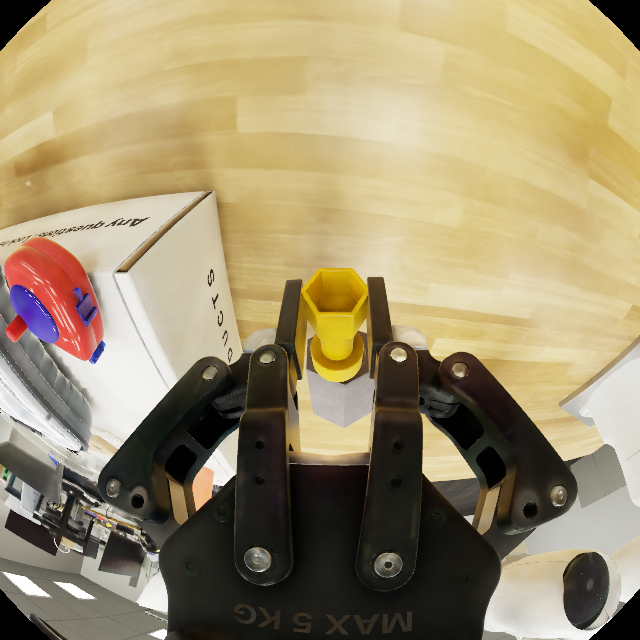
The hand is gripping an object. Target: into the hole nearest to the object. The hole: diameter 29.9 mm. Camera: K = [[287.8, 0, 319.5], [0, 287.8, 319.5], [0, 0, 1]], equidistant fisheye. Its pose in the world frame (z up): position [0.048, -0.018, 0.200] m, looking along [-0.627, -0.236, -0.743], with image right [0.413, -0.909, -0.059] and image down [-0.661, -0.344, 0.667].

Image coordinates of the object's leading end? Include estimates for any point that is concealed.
(337, 359)
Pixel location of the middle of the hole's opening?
(342, 351)
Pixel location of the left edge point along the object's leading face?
(312, 359)
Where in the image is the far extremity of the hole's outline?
(341, 335)
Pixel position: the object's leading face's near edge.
(337, 382)
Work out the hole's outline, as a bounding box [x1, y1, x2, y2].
[318, 335, 365, 370]
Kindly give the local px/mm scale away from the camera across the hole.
1.2
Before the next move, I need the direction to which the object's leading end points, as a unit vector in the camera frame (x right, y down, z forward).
[0.06, 0.54, 0.84]
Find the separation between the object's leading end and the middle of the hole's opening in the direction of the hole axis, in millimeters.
7 mm
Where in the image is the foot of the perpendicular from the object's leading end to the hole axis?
(342, 344)
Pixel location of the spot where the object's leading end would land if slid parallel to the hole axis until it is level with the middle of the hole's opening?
(337, 367)
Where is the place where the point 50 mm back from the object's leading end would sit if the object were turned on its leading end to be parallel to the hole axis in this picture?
(335, 290)
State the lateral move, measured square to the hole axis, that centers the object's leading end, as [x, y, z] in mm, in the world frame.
[1.3, -2.5, -12.6]
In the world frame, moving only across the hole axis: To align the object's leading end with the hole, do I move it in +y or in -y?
-y
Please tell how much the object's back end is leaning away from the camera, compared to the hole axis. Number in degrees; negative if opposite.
-16
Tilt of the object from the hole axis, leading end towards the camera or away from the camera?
Away
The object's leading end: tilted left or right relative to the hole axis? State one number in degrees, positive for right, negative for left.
0
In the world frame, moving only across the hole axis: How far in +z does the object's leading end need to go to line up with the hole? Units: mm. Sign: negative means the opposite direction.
-13
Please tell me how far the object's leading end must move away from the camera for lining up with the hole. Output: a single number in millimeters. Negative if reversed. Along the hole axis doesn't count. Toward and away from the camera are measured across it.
13
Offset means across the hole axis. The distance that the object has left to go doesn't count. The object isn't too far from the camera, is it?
No, it isn't.
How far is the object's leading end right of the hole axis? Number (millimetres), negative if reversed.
-3
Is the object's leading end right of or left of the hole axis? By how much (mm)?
Left, 3 mm
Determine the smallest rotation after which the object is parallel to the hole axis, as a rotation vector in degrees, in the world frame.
[-7, 14, 1]
